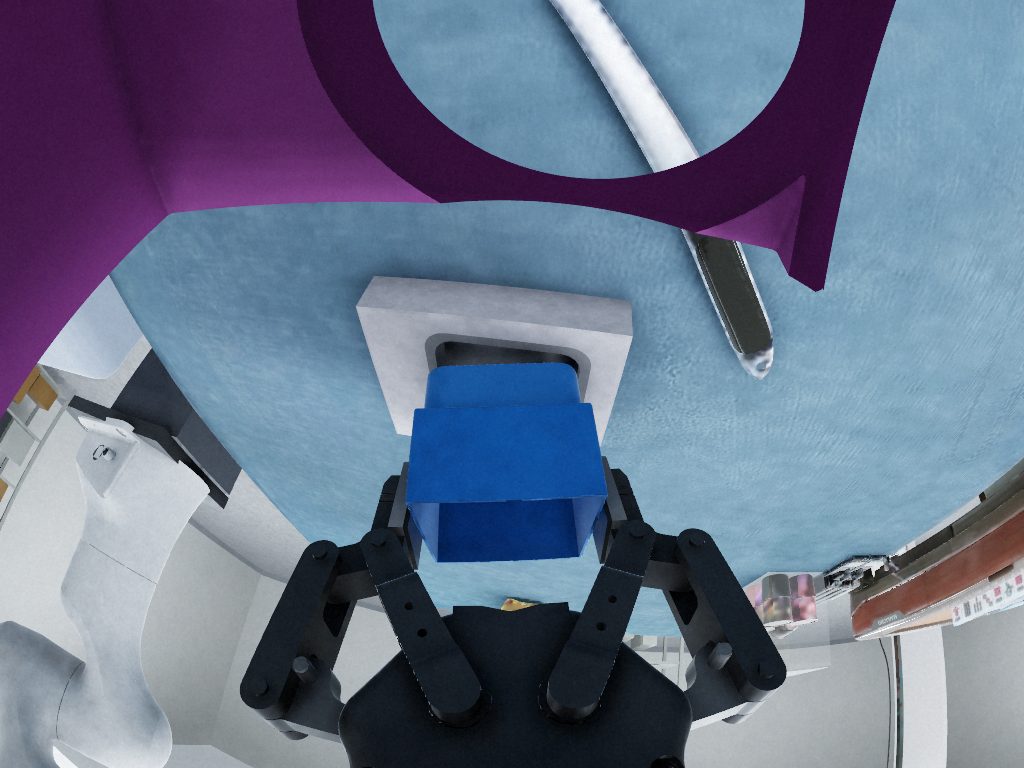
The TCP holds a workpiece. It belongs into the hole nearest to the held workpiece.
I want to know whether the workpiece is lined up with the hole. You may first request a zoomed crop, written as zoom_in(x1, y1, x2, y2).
zoom_in(310, 260, 650, 600)
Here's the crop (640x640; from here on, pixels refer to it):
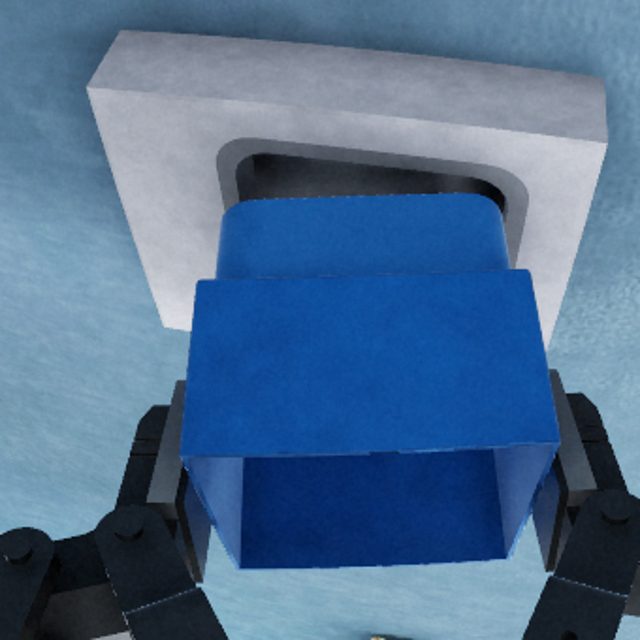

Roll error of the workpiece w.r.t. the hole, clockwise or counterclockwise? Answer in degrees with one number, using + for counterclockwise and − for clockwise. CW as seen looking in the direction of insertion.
0

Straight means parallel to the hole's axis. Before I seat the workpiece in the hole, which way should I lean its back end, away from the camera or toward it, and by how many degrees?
Away from the camera, by 2 degrees.

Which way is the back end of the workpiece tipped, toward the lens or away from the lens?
Toward the lens

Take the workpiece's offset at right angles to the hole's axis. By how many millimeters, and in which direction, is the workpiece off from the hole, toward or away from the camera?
2.8 mm toward the camera

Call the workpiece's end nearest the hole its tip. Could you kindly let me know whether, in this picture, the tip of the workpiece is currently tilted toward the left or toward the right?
The tip is tilted toward the left.

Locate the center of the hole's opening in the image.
x=369, y=254

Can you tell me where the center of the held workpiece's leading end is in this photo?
x=362, y=282

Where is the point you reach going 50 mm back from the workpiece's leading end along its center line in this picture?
x=370, y=485

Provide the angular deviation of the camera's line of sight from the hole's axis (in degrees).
52 degrees

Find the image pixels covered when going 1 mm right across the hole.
4.2

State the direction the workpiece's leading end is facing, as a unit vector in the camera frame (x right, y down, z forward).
[-0.04, -0.76, 0.64]

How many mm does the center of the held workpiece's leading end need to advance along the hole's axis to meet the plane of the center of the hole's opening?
10.5 mm

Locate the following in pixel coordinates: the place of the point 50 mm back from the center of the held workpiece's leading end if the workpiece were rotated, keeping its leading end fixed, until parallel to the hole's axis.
x=319, y=483
